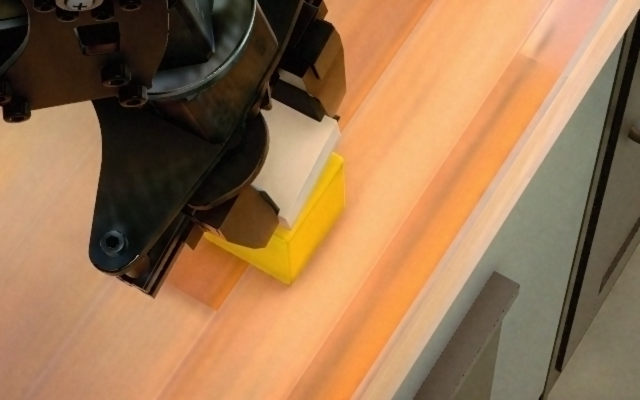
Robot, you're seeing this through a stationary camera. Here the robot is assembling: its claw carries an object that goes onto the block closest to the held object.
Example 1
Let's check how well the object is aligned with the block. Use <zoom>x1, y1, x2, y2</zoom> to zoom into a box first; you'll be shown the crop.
<zoom>160, 10, 390, 240</zoom>
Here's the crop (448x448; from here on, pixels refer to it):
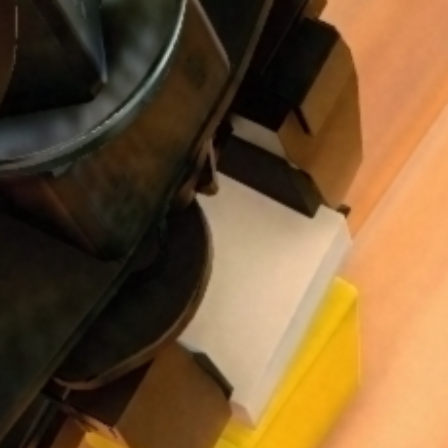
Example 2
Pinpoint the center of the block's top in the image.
[214, 319]
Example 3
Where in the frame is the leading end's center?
[209, 292]
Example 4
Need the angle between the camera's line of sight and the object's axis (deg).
16 degrees
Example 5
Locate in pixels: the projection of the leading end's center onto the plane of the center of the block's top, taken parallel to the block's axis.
[213, 321]
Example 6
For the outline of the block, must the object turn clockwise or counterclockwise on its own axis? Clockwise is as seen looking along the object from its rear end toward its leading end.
clockwise
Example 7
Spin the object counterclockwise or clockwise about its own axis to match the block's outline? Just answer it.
clockwise
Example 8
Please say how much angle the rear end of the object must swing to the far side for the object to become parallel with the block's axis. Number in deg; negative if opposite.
13
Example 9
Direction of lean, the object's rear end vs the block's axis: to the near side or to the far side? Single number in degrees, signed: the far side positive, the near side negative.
-13
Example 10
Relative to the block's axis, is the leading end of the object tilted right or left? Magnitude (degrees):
right, 5 degrees
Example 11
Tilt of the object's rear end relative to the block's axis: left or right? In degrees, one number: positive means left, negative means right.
5
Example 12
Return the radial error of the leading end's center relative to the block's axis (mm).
0.4 mm
